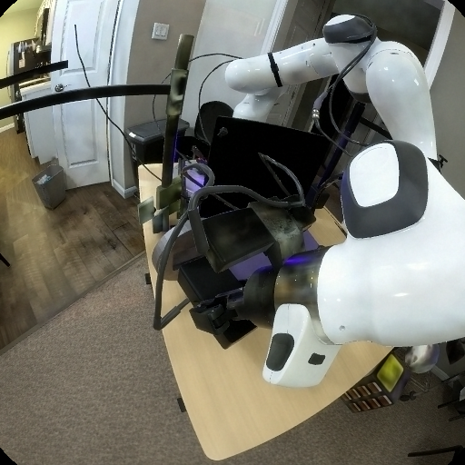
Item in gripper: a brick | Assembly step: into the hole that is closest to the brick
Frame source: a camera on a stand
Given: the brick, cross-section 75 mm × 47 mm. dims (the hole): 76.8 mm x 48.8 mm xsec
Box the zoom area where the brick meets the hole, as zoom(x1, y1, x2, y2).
zoom(120, 200, 290, 370)
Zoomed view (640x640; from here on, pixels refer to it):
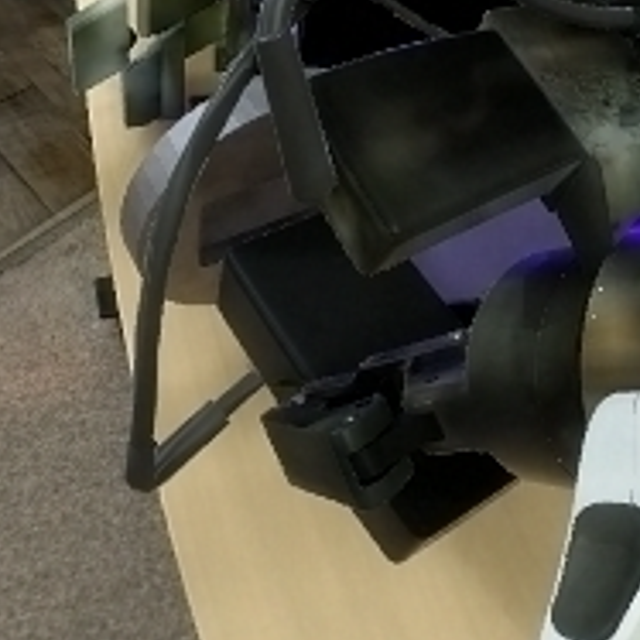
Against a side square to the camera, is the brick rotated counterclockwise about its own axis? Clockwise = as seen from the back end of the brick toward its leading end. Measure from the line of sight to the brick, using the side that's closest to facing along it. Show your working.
Across its leading end, its midline runs from x=217, y=275 to x=349, y=222
Square to the camera, that would run from x=222, y=292 to x=350, y=203
So it's rolled about 27° clockwise
Final answer: no
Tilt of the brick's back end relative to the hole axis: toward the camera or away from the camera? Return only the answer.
away
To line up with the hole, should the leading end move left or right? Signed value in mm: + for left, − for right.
-4.7
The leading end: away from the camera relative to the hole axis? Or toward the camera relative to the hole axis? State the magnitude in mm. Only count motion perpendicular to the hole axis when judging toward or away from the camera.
Hard to tell from this view: probably between 3.0 mm toward and 10.0 mm away. A closer look or another angle would help.
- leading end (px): x=286, y=248
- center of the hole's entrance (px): x=274, y=211
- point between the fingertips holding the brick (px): x=355, y=361
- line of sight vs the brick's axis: 64 degrees
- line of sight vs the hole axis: 59 degrees
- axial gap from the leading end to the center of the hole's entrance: 15.7 mm
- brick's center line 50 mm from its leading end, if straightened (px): x=342, y=332
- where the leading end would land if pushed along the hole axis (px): x=270, y=223
